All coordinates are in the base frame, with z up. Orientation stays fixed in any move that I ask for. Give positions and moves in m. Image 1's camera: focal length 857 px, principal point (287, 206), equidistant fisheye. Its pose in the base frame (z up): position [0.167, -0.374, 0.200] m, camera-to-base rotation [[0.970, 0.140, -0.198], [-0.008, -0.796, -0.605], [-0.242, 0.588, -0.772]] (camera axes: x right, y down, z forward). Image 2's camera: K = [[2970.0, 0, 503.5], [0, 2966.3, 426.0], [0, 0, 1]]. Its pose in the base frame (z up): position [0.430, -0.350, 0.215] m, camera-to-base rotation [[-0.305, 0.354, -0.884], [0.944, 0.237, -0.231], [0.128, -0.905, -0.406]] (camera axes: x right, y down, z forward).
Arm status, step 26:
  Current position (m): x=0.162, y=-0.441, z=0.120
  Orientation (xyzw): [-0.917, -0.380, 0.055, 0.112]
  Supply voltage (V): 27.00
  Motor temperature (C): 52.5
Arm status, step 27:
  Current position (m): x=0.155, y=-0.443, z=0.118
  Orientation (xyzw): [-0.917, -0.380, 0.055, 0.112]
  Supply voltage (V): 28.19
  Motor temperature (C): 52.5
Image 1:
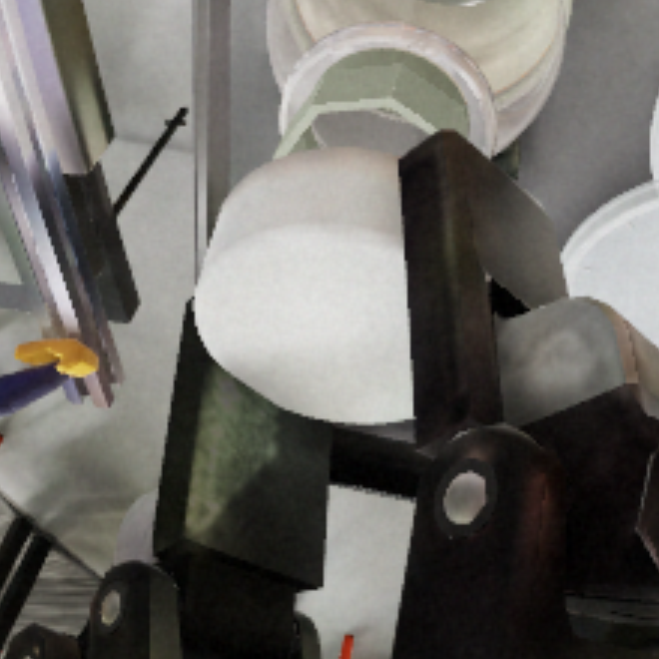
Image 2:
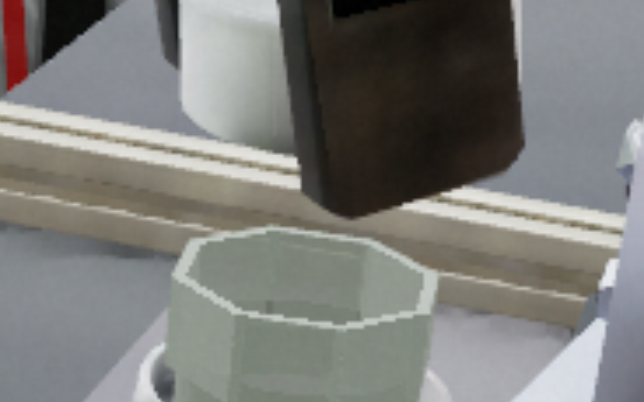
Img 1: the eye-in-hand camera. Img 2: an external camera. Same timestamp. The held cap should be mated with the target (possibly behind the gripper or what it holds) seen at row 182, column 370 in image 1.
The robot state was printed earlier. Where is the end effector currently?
x=0.155, y=-0.443, z=0.118
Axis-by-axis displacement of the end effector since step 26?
x=-0.007, y=-0.002, z=-0.002
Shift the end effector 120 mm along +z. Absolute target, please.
x=0.155, y=-0.443, z=0.238
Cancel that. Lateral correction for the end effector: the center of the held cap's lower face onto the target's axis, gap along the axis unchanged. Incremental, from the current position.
x=-0.001, y=-0.003, z=0.000
